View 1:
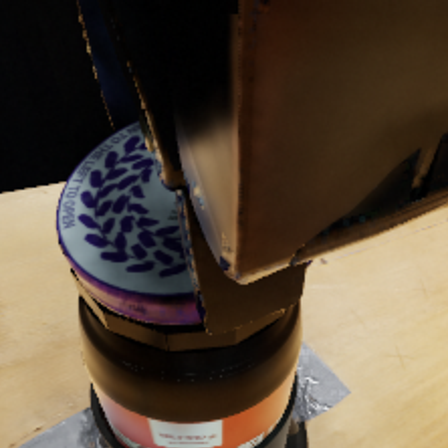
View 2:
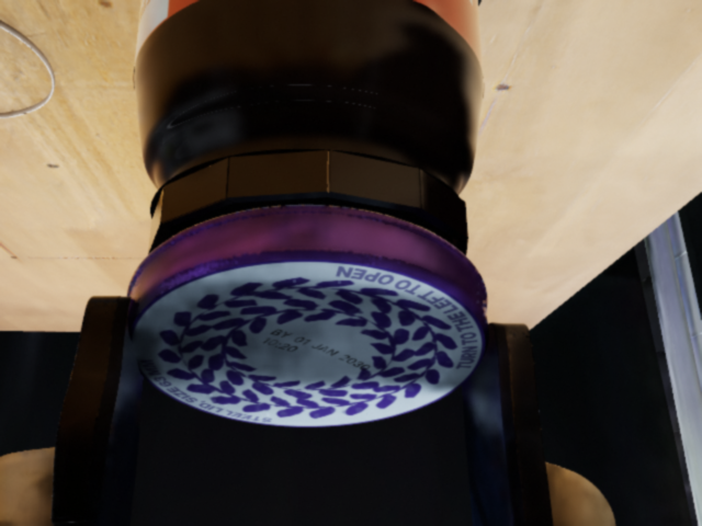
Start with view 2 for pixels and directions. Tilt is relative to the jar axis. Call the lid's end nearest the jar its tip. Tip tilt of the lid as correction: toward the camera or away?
As correction, the tip should be tilted 15.0° toward the camera.
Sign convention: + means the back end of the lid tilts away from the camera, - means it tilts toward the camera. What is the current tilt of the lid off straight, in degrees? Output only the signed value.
-15.0
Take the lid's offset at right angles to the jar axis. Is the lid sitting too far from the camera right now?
Yes
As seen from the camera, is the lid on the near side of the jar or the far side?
far
